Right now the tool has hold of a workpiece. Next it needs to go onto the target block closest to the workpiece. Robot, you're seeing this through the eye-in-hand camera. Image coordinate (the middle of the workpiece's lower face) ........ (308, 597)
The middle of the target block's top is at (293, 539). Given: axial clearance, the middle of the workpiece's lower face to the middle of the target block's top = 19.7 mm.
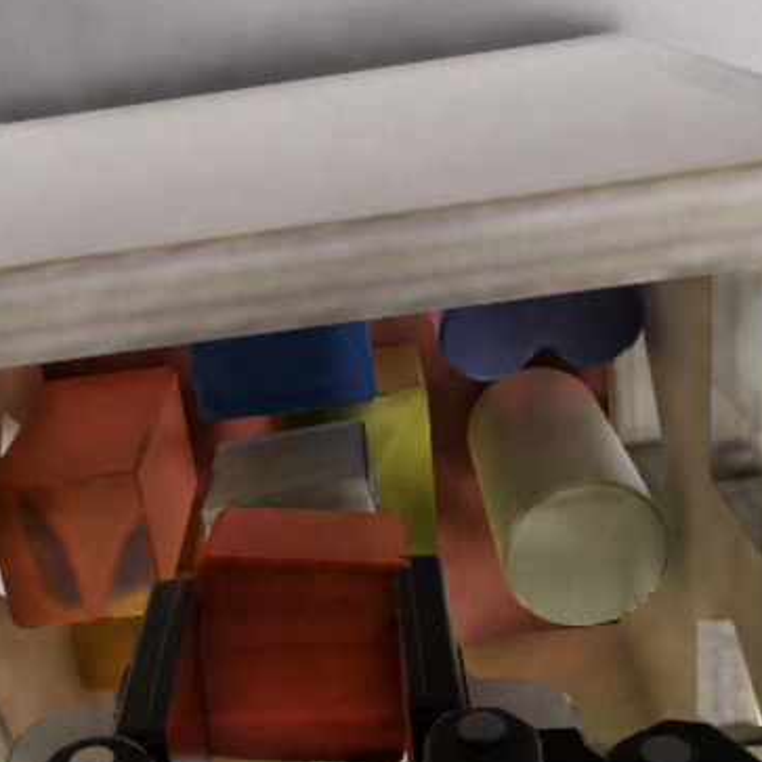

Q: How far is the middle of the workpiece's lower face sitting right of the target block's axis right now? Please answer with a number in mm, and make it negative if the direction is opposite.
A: 2.9

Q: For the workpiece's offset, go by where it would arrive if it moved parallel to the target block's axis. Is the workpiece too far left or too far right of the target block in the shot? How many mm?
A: Right, 2.9 mm

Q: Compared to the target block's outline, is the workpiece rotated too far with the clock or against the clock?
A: with

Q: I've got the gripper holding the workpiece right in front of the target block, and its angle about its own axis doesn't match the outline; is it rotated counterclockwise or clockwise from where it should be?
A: It's rotated 13° clockwise from where it should be.

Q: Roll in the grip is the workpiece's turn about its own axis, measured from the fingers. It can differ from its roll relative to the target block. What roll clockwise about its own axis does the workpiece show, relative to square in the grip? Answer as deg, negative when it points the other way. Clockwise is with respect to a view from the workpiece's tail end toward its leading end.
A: 7

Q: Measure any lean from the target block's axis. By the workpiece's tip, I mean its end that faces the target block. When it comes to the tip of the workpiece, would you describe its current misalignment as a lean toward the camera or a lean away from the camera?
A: Away
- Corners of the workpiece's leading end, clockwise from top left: (217, 504), (405, 511), (396, 687), (214, 680)
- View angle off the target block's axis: 28°
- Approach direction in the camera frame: [0.01, -0.40, 0.92]
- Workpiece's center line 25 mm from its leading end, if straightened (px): (305, 688)
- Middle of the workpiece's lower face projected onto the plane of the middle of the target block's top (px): (310, 539)
